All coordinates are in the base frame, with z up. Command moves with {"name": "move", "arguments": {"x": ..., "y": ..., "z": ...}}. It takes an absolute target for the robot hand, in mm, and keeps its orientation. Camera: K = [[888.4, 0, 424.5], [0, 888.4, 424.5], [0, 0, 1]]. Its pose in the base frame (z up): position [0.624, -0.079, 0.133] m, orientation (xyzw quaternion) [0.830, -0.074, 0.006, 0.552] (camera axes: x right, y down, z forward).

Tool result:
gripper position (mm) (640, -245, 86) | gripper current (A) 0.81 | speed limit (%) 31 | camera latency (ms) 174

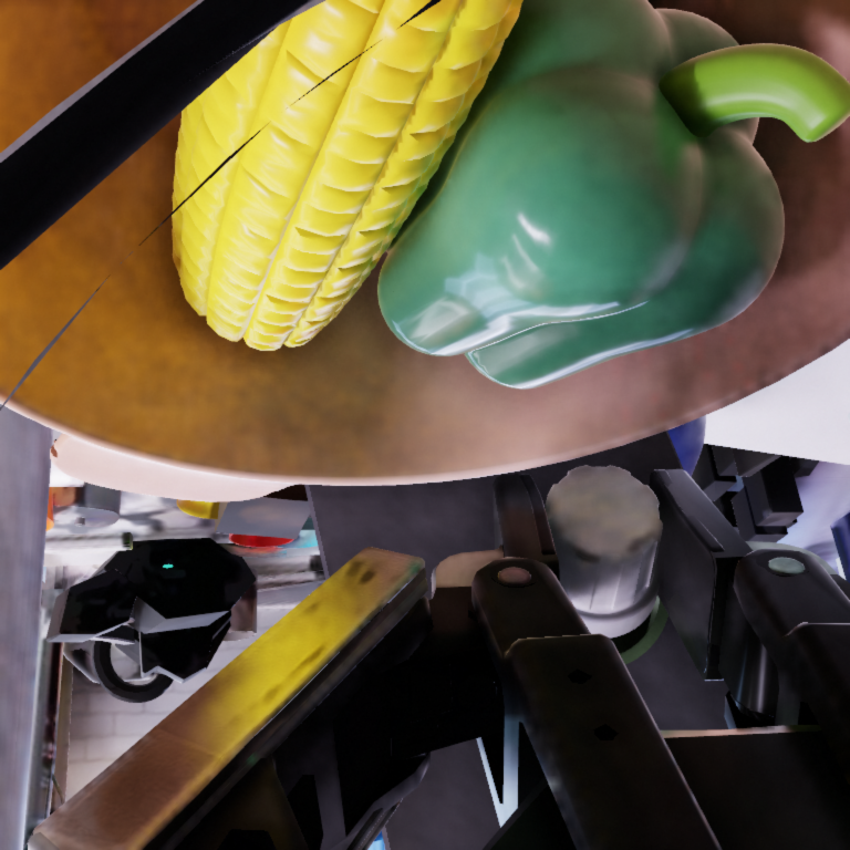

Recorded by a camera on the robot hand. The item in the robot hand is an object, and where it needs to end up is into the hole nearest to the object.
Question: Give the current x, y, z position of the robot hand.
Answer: (640, -245, 86)
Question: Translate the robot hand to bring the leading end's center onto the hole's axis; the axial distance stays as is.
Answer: {"name": "move", "arguments": {"x": 640, "y": -245, "z": 86}}
